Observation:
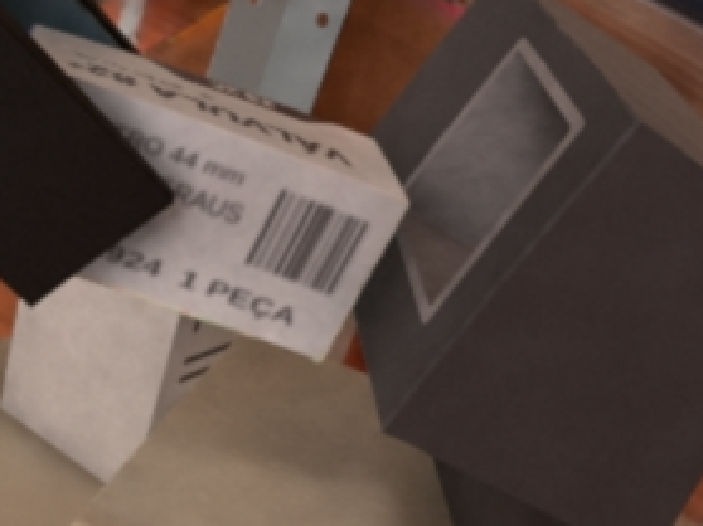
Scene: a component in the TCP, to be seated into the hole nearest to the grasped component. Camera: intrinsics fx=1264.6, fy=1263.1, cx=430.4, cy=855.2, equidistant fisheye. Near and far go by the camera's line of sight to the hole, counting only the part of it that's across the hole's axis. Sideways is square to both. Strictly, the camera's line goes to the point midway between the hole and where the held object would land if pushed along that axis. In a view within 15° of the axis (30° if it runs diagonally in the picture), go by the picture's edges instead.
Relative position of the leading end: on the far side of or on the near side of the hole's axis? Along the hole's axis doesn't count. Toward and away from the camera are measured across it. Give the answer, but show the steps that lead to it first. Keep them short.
Leading end at [350, 247], hole at [476, 170]
Gap along the axis ≈ 6.5 mm
Pushed straight in, it lands at [378, 262]
Its miss has a component of 34.4 px to the far side
Scale that way ≈ 2.05 px/mm
Offset = 34.4 / 2.05 = 16.8 mm
So: far side

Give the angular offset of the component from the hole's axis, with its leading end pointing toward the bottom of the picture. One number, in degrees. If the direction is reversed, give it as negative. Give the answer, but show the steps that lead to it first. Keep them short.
Leading end at [350, 247]
30 mm back along its center line: [200, 189]
If it were straight, that would be at [208, 176]
The difference has a component of 15.5 px toward the bottom of the picture
At about 5.57 px/mm, that's 15.5 / 5.57 = 2.8 mm
Its rear end leans asin(2.8 / 30) = 5° that way, so its leading end points toward the top of the picture
So: -5

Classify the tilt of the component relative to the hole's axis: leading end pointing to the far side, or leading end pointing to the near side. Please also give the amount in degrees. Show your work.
Leading end at [350, 247]
30 mm back along its center line: [200, 189]
If it were straight, that would be at [208, 176]
The difference has a component of 0.9 px to the far side
At about 1.23 px/mm, that's 0.9 / 1.23 = 0.7 mm
Its rear end leans asin(0.7 / 30) = 1° that way, so its leading end points to the near side
So: near side, 1°

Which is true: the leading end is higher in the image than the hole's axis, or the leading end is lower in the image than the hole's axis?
lower

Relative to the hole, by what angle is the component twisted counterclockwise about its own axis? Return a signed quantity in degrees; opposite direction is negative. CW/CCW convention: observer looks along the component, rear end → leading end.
5

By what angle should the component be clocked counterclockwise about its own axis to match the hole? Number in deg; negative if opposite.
-5

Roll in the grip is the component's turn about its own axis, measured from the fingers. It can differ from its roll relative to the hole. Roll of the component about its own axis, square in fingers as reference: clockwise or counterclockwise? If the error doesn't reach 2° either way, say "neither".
counterclockwise

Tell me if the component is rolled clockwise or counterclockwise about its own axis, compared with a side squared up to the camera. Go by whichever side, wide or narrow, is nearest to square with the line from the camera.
clockwise

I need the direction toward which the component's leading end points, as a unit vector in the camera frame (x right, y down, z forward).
[0.85, 0.18, 0.50]
